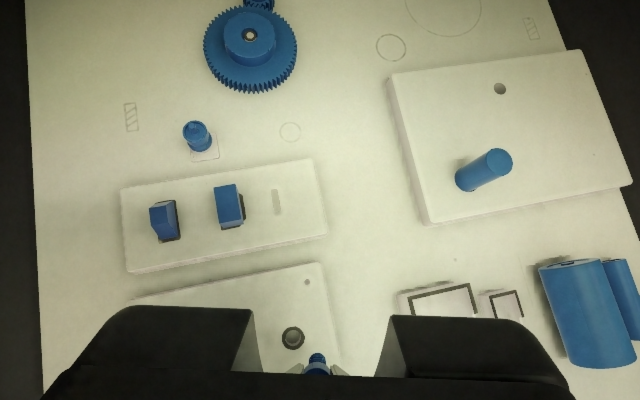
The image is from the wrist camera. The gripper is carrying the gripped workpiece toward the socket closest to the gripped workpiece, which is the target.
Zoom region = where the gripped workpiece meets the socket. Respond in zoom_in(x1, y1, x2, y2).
zoom_in(260, 300, 360, 400)
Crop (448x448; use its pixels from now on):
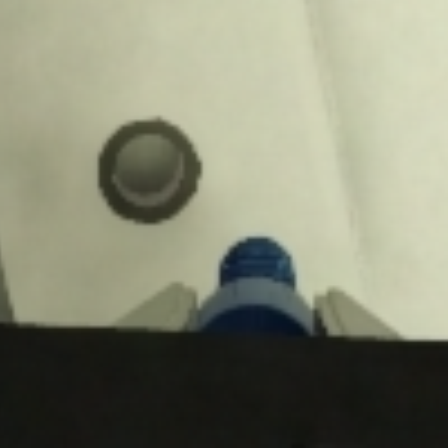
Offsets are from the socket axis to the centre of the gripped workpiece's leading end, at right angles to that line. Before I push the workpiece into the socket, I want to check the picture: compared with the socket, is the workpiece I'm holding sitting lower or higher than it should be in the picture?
lower
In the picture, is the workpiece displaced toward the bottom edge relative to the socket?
Yes
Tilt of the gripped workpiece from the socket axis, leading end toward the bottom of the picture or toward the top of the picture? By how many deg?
Up, 6 deg
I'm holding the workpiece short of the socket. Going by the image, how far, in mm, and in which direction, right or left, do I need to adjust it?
10.6 mm, left
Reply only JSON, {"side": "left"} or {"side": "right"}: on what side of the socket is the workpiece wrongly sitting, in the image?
{"side": "right"}
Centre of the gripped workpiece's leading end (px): [256, 274]
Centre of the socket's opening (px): [148, 171]
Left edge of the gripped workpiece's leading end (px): [218, 274]
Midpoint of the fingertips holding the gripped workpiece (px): [247, 327]
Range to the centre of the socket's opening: 21.8 cm
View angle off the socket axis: 9 deg
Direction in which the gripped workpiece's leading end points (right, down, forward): [0.00, 0.11, 0.99]
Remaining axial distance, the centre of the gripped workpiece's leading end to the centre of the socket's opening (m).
Hard to tell when looking along the axis: about 0.0240 to 0.0470 m. A side view would help.
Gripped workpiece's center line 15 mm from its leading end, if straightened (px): [272, 307]
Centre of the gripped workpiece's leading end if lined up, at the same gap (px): [159, 214]
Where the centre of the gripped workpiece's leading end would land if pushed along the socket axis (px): [232, 222]
